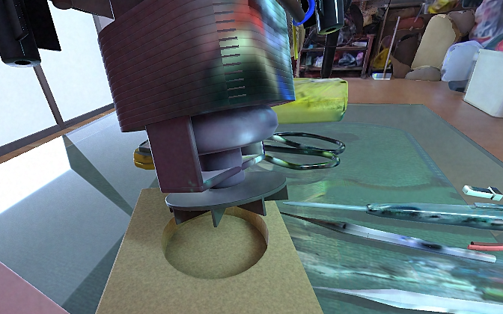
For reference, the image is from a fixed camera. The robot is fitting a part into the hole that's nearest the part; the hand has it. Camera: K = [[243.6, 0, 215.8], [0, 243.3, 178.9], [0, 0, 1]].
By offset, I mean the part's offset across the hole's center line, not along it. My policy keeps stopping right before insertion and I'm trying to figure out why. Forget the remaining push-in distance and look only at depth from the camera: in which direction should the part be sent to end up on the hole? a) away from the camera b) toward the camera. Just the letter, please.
a
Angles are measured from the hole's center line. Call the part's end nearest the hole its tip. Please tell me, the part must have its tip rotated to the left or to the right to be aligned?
To the left.
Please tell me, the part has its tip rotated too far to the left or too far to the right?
Too far to the right.
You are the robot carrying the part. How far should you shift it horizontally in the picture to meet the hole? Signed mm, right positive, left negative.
-9.0 mm
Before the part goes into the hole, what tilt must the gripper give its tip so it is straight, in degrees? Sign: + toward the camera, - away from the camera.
-21°
